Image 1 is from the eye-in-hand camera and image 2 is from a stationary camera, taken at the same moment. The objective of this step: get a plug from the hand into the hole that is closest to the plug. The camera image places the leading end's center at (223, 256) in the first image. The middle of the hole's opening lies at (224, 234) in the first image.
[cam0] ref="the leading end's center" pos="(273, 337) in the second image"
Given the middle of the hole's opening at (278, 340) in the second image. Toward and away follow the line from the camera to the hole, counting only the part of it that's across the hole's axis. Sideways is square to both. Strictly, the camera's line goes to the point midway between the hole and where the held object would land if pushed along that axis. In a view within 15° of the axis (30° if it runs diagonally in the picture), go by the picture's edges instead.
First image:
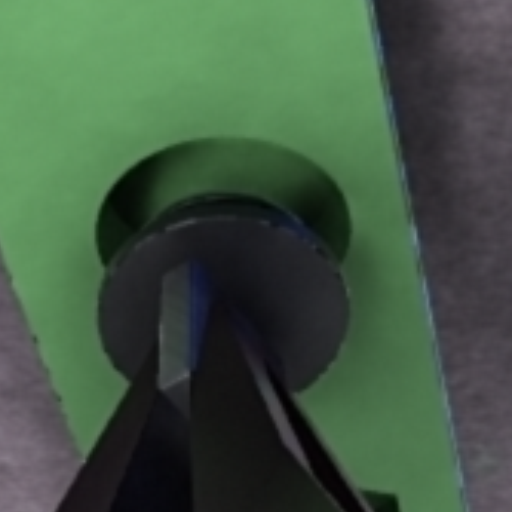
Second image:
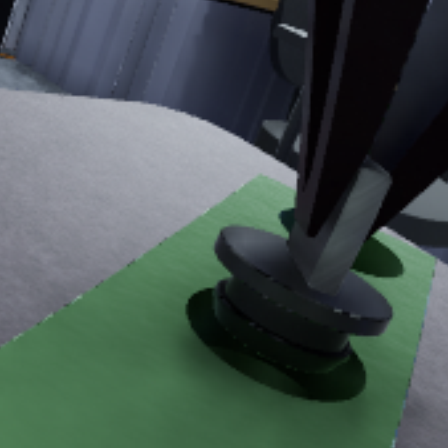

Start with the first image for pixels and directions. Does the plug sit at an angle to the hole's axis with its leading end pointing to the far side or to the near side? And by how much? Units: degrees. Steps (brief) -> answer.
If it were straight, the plug would be seen about 44° from end-on
It's seen about 38° from end-on
Its back end leans 44 - 38 = 6° to the near side, so its leading end points to the far side
=> 6° to the far side
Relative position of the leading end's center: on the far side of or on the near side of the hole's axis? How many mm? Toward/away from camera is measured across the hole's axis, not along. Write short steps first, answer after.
The first image: leading end at (223, 256), hole at (224, 234)
The second image: leading end at (273, 337), hole at (278, 340)
Let g be the gap along the axis, d the offset away from the first image's camera, and s the offset to the right in the first image
s ≈ -0.2 mm
In the first image it looks 2.7 mm out along the axis: 0.69 g + 0.72 d = 2.7
In the second image it looks 0.1 mm out along the axis: 0.91 g - 0.4 d - 0.1 s = 0.1
Solving: g = 1.2 mm, d = 2.6 mm
=> 2.6 mm to the far side
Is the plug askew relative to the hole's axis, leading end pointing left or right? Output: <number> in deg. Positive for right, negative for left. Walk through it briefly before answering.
Leading end at (223, 256)
10 mm back along its center line: (223, 309)
If it were straight, that would be at (224, 316)
The difference has a component of 0.5 px left
At about 8.37 px/mm, that's 0.5 / 8.37 = 0.1 mm
Its back end leans asin(0.1 / 10) = 1° that way, so its leading end points right
=> 1
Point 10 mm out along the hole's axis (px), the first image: (225, 293)
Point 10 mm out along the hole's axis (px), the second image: (304, 286)
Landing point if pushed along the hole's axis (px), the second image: (270, 343)
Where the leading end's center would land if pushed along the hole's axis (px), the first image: (222, 249)
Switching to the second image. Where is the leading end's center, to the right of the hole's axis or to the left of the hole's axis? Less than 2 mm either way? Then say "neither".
neither
